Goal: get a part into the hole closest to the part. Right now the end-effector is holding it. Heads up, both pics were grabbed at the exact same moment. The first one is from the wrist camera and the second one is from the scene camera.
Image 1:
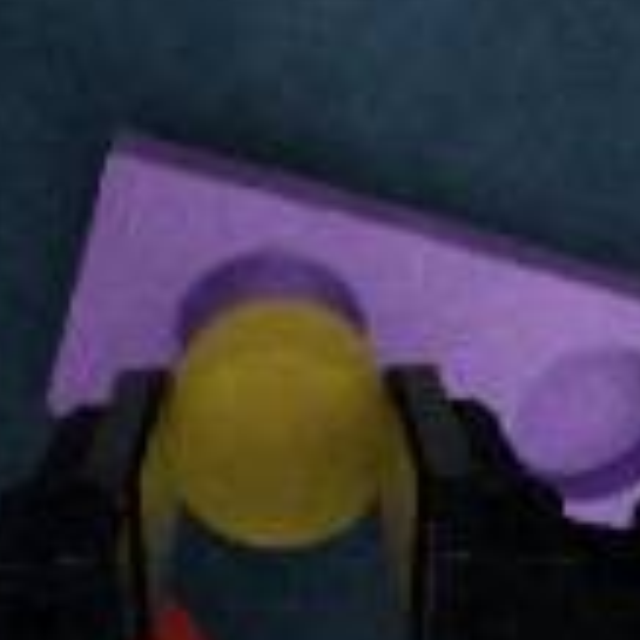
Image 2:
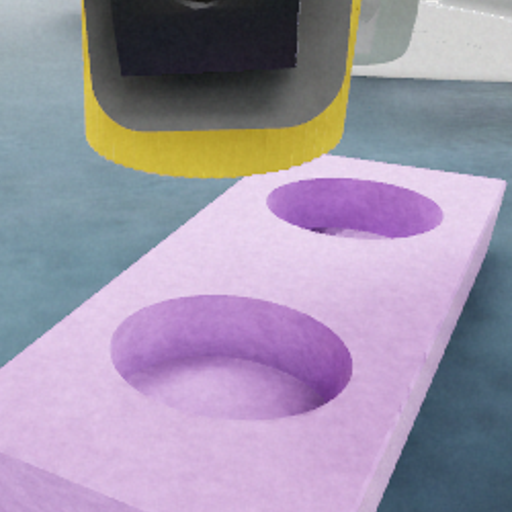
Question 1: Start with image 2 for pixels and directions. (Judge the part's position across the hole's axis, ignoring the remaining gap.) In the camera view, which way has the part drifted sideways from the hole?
To the left
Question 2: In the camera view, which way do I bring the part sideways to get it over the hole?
To the right
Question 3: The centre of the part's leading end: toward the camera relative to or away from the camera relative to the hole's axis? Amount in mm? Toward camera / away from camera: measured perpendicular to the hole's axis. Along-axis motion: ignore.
0 mm
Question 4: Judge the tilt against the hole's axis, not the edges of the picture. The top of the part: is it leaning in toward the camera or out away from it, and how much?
In toward the camera, 4 degrees
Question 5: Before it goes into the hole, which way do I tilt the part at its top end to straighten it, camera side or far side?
Far side
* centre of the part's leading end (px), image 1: (279, 395)
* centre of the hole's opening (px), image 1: (269, 341)
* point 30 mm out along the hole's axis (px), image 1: (278, 425)
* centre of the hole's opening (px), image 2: (227, 349)
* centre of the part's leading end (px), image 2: (210, 130)
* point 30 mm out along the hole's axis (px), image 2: (251, 130)
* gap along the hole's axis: 30 mm
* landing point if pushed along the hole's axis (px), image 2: (193, 344)
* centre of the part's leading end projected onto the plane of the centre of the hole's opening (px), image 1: (270, 315)
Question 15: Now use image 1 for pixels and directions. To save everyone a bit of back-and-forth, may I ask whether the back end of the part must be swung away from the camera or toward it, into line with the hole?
Away
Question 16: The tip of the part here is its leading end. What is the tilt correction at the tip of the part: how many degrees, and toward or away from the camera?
2° toward the camera
